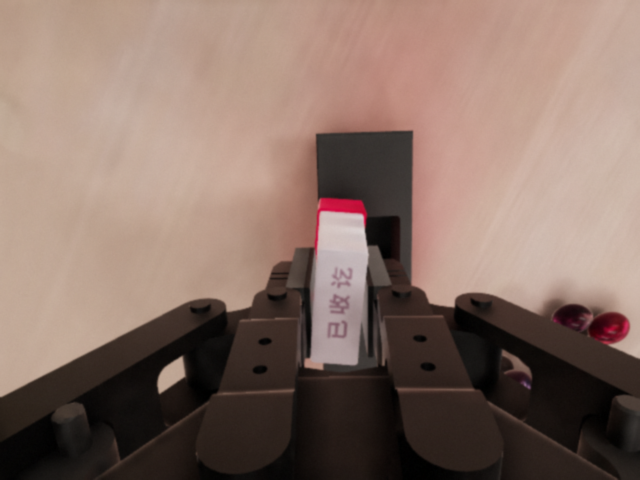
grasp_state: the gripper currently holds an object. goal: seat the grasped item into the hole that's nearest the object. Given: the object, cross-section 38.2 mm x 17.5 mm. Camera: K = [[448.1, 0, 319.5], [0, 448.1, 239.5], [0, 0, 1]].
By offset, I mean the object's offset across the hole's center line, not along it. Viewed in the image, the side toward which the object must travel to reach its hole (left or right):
Right

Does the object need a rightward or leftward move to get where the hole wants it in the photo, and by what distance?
Rightward, 16.8 mm

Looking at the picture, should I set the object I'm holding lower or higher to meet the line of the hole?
lower

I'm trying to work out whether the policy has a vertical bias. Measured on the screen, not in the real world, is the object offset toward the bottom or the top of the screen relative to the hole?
Top

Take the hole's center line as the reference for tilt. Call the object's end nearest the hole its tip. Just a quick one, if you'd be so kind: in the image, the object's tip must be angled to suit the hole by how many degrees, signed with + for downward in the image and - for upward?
+5°

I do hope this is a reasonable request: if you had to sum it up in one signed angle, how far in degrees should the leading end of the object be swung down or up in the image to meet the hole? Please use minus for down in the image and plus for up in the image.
-5°

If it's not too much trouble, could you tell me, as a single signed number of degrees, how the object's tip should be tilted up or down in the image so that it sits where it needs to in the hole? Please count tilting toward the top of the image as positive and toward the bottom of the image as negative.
-5°

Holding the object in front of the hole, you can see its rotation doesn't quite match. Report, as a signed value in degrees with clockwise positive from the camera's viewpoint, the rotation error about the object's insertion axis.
+6 degrees
